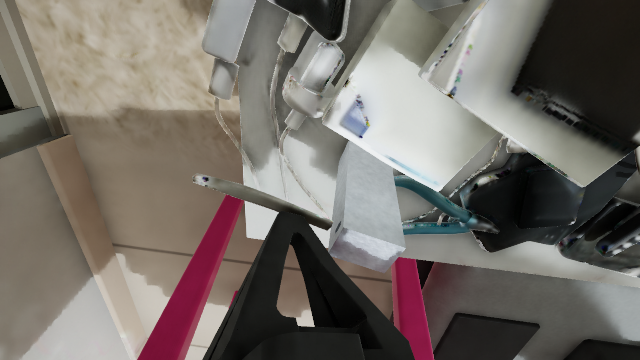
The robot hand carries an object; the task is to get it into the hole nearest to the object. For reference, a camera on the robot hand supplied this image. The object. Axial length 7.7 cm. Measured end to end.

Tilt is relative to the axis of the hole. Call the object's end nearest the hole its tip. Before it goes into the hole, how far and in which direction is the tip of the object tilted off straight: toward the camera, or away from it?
4° away from the camera

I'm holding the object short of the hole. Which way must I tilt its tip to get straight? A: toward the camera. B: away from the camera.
A

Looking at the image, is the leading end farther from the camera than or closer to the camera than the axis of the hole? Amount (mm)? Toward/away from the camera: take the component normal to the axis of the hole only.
Hard to tell from this view: probably between 6.0 mm closer and 5.0 mm farther. I'd look again from closer, or from another side.

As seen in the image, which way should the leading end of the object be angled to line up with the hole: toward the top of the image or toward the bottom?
top

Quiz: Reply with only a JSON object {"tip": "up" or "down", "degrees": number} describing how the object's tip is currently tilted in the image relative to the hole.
{"tip": "down", "degrees": 2}

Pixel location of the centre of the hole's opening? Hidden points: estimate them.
(338, 227)

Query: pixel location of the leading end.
(331, 226)

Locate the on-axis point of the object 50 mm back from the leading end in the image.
(244, 194)

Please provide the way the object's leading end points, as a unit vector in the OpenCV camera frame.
[0.92, 0.36, 0.17]

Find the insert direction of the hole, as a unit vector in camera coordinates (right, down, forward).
[0.94, 0.33, 0.09]

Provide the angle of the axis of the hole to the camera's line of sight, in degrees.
78°

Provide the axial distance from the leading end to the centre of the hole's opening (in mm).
3.2 mm

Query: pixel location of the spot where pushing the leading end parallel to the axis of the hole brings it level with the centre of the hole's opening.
(337, 228)
